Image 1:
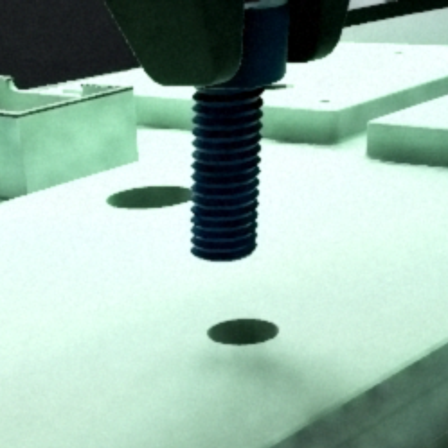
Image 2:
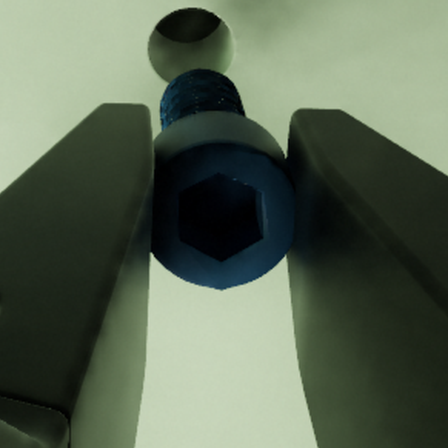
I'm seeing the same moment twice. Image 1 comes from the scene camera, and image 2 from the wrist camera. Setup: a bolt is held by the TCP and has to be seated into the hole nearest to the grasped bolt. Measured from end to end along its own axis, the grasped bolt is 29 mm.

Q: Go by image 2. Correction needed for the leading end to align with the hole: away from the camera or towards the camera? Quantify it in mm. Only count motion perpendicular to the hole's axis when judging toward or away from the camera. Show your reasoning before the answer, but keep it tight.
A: Image 2: leading end at [200, 106], hole at [191, 48]
Image 1: leading end at [223, 251], hole at [242, 330]
Let g be the gap along the axis, d the offset away from image 2's camera, and s the offset to the right in image 2
s ≈ 0.2 mm
In image 2 it looks 5.8 mm out along the axis: 0.35 g + 0.94 d = 5.8
In image 1 it looks 9.8 mm out along the axis: 0.93 g + 0.21 d - 0.29 s = 9.8
Solving: g = 10.1 mm, d = 2.4 mm
So: Towards, 2.4 mm
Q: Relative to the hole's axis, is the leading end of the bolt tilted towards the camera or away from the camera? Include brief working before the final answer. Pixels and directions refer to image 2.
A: Leading end at [200, 106]
20 mm back along its center line: [212, 179]
If it were straight, that would be at [211, 197]
The difference has a component of 17.7 px towards the camera
At about 10.53 px/mm, that's 17.7 / 10.53 = 1.7 mm
Its tail end leans asin(1.7 / 20) = 5° that way, so its leading end points away from the camera
So: Away
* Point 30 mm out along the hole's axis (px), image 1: [235, 80]
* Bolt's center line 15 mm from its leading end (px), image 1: [226, 126]
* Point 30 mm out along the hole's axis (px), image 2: [206, 172]
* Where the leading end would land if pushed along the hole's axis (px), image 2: [196, 69]
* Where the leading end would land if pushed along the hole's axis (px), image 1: [226, 328]
